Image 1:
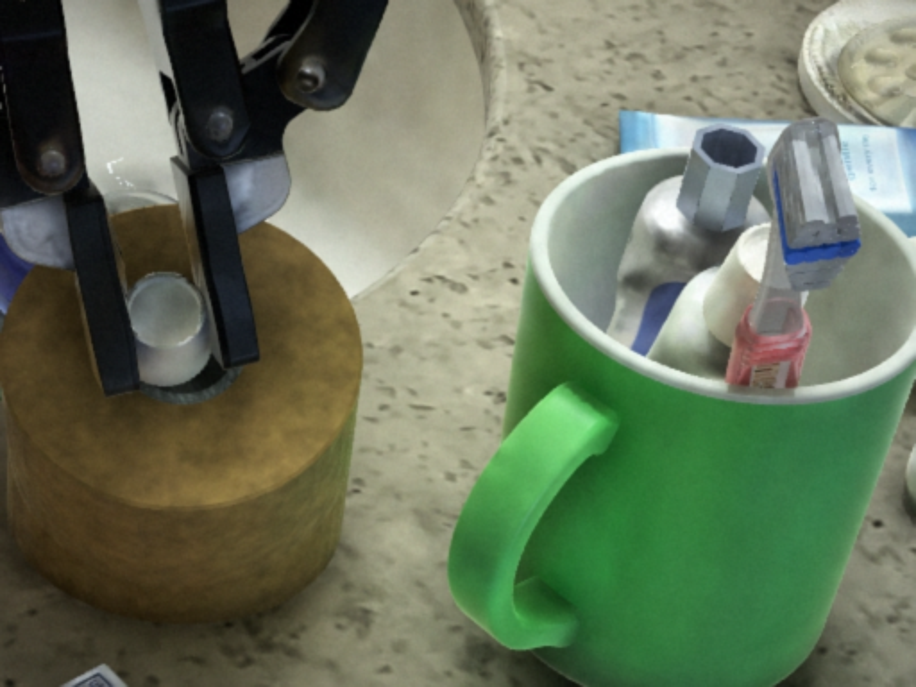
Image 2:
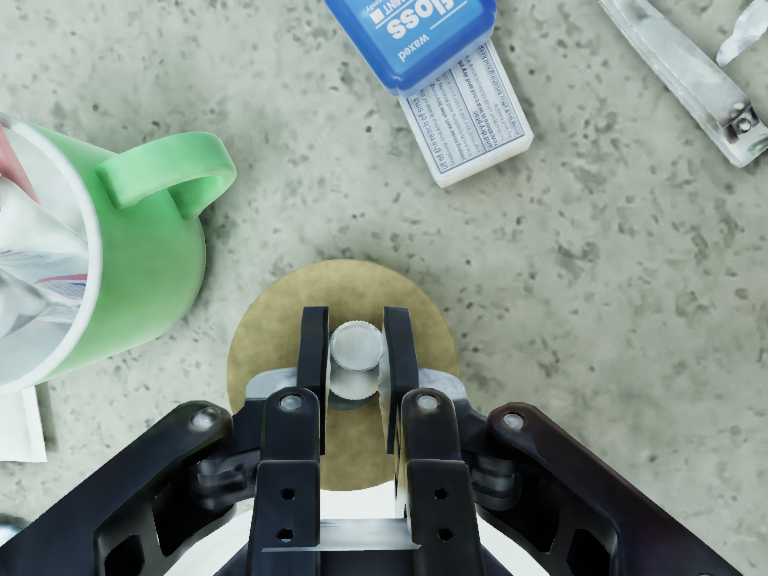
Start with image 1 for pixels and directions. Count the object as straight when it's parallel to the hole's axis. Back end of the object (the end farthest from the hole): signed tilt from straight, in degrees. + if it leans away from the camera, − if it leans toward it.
-12.7°
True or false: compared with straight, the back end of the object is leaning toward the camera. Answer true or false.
true
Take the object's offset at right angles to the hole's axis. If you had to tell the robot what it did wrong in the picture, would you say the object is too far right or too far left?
I'd say it's too far left.
